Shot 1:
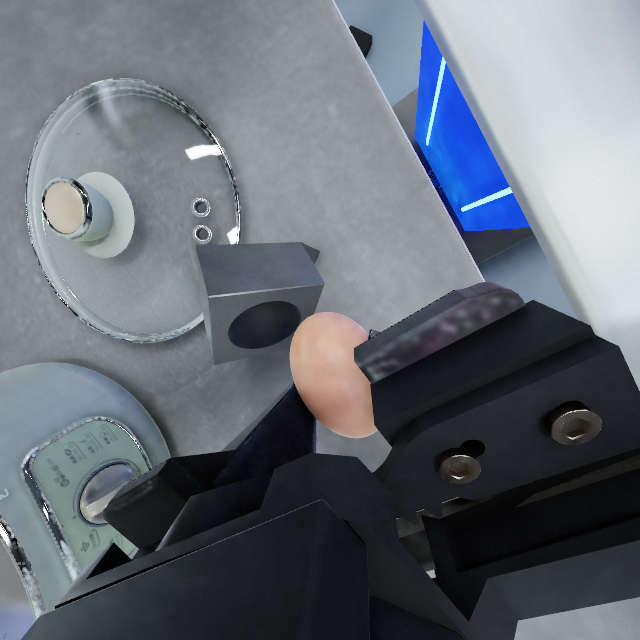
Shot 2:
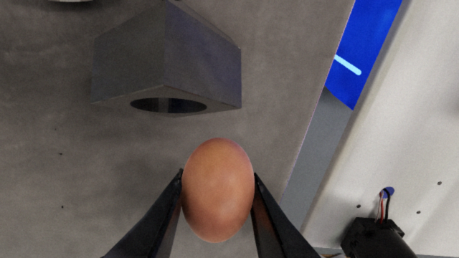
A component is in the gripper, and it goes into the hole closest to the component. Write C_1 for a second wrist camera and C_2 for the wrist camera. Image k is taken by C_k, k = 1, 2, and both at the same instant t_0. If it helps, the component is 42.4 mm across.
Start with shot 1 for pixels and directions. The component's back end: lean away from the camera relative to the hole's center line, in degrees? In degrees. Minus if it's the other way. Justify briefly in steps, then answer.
If it were straight, the component would be seen about 57° from end-on
It's seen about 68° from end-on
Its back end leans 68 - 57 = 11° further from the camera, so its leading end points nearer to the camera
Answer: 11

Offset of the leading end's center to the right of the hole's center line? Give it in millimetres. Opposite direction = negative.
24.7

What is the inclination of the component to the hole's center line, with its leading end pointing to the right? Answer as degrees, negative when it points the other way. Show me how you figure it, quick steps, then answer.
Leading end at (312, 317)
50 mm back along its center line: (359, 411)
If it were straight, that would be at (358, 409)
The difference has a component of 2.8 px to the right
At about 2.33 px/mm, that's 2.8 / 2.33 = 1.2 mm
Its back end leans asin(1.2 / 50) = 1° that way, so its leading end points to the left
Answer: -1

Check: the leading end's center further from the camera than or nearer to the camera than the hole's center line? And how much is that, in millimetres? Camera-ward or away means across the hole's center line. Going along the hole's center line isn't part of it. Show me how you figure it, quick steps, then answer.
Shot 1: leading end at (312, 317), hole at (266, 326)
Shot 2: leading end at (221, 137), hole at (169, 106)
Let g be the gap along the axis, d the offset away from shot 1's camera, and s the offset to the right in shot 1
s ≈ 24.7 mm
In shot 1 it looks 3.6 mm out along the axis: 0.82 g + 0.57 d - 0.05 s = 3.6
In shot 2 it looks 16.2 mm out along the axis: 0.98 g + 0.19 d + 0.06 s = 16.2
Solving: g = 18.5 mm, d = -18.2 mm
Answer: 18.2 mm nearer

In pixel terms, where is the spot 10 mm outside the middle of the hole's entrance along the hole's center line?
(271, 340)

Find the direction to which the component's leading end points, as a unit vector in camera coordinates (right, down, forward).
[-0.43, -0.83, 0.35]

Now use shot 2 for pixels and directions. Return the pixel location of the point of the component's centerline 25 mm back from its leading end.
(218, 180)

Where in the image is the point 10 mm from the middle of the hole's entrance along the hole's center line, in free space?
(169, 123)

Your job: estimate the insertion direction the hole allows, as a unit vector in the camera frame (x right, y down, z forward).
[0.00, -0.99, 0.12]

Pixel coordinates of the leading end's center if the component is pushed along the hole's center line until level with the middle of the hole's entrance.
(221, 105)

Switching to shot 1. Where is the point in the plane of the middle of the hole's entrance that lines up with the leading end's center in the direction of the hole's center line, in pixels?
(299, 292)

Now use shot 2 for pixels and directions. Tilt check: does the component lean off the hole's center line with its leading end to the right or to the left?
Right

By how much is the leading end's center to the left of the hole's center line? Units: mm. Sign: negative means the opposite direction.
-29.9

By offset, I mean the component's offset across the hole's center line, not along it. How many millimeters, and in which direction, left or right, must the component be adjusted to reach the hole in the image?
29.9 mm, left
